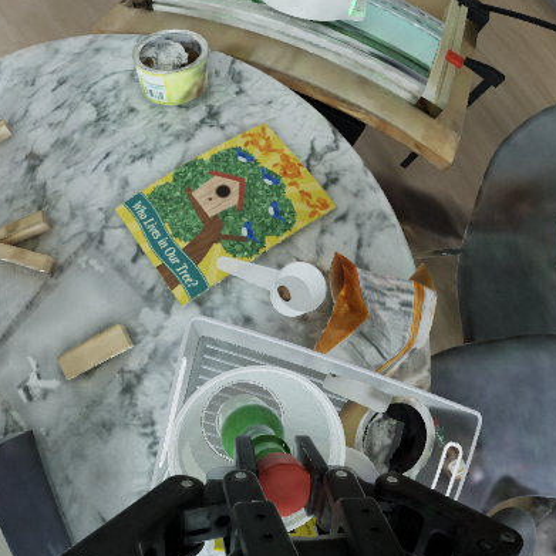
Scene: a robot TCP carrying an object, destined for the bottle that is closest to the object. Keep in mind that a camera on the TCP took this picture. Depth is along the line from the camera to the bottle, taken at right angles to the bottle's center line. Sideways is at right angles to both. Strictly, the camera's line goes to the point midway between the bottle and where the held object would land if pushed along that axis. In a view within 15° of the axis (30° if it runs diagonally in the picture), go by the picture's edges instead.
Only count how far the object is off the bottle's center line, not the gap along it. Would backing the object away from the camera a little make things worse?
No
